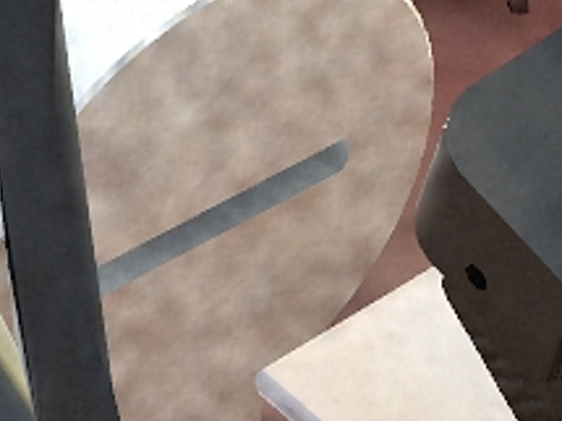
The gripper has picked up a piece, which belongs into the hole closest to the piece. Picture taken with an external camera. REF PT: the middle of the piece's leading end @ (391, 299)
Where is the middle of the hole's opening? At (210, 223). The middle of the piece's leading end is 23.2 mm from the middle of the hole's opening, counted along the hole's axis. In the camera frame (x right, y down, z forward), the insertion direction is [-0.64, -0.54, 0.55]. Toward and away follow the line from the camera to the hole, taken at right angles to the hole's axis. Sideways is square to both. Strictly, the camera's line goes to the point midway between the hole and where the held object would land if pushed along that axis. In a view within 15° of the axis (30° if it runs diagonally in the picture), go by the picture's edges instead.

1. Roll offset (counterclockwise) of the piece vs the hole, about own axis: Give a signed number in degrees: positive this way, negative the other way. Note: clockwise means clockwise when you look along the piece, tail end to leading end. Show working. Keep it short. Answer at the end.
Across its leading end, its midline runs from (254, 382) to (524, 220)
Matched to the hole, that would run from (254, 373) to (523, 229)
So it's rolled about 4° counterclockwise
So: 4
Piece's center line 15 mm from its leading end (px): (488, 380)
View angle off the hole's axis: 56 degrees
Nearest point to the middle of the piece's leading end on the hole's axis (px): (354, 346)
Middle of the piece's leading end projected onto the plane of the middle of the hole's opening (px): (246, 178)
